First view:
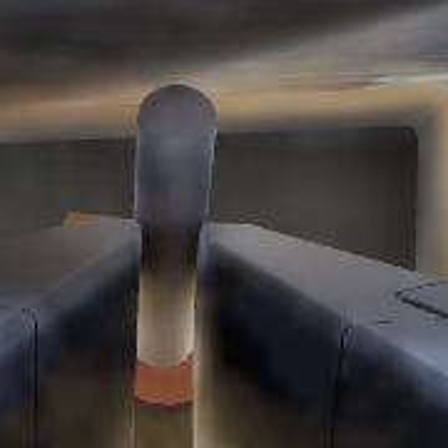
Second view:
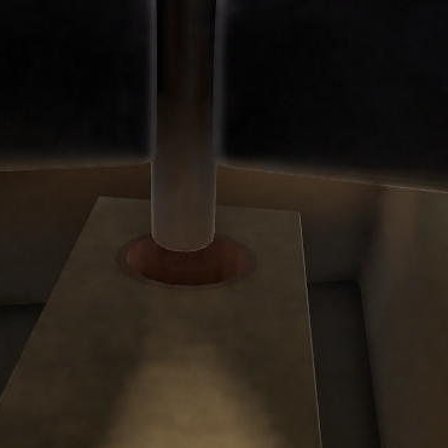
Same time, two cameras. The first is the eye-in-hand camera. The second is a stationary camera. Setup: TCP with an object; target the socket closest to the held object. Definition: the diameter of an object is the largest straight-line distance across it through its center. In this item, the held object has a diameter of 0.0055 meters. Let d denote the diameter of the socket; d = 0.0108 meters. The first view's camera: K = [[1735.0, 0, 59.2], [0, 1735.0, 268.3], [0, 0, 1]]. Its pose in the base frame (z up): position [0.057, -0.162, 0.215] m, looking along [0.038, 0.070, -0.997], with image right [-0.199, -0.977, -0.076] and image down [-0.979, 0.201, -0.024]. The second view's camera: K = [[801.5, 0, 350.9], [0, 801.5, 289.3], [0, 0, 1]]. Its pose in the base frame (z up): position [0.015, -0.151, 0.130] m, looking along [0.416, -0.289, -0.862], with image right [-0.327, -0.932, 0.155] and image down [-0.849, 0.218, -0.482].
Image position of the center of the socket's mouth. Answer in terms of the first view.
(165, 349)
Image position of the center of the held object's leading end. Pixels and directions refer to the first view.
(161, 341)
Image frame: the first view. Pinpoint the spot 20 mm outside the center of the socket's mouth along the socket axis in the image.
(178, 214)
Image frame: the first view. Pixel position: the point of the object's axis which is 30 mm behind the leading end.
(176, 136)
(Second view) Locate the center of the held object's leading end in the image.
(183, 239)
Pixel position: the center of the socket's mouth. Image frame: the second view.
(187, 258)
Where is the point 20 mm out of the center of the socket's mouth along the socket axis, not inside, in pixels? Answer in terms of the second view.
(193, 38)
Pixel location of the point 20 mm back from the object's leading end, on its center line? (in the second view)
(185, 14)
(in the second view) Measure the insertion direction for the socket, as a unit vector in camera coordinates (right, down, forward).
[-0.12, 0.88, 0.46]
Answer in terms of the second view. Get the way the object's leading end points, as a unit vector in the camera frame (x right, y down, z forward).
[-0.12, 0.86, 0.50]
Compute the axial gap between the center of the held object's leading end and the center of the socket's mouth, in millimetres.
2.1 mm
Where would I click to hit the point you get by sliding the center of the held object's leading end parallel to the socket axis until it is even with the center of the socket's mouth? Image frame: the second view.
(182, 260)
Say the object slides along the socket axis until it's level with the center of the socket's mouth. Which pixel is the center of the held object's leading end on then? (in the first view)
(160, 354)
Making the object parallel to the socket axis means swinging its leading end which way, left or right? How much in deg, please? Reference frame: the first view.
left, 0.6°
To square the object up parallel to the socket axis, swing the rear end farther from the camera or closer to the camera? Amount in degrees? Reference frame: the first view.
farther, 2.6°
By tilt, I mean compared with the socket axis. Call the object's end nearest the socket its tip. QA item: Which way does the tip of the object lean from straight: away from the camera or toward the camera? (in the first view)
The tip leans 2.6° away from the camera.
